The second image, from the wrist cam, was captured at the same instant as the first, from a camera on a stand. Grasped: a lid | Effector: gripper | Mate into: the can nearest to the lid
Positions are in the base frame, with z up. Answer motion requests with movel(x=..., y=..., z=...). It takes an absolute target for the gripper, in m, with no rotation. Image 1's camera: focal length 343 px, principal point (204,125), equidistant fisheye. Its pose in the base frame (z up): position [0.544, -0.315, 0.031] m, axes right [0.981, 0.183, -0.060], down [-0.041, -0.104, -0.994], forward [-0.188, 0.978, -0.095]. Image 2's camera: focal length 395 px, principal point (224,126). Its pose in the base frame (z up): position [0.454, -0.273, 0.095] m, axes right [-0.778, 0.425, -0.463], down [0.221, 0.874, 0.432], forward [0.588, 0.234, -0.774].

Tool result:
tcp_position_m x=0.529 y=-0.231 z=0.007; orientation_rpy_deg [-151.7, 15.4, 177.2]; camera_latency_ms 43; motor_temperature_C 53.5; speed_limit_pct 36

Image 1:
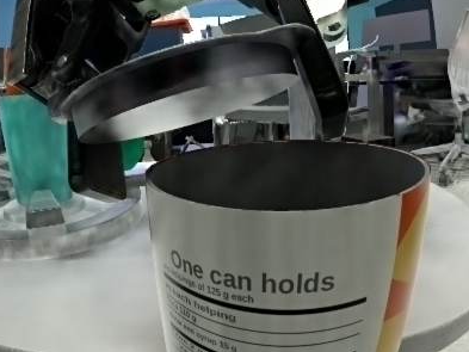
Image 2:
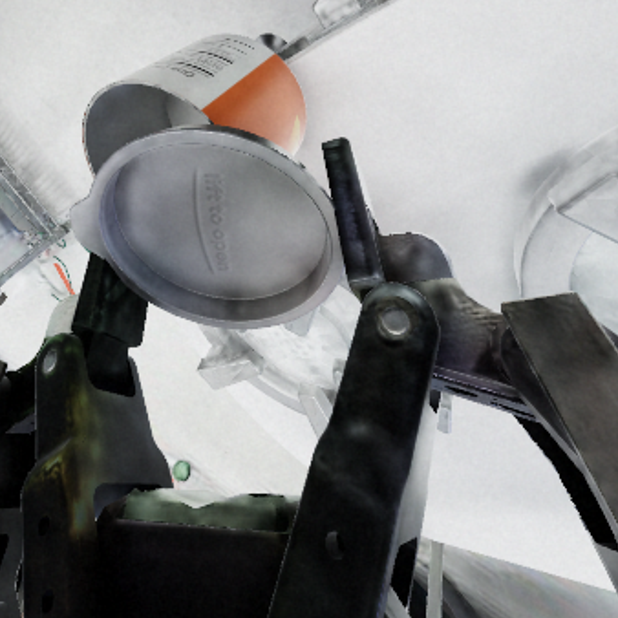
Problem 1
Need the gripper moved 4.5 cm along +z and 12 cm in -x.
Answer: movel(x=0.409, y=-0.231, z=0.052)
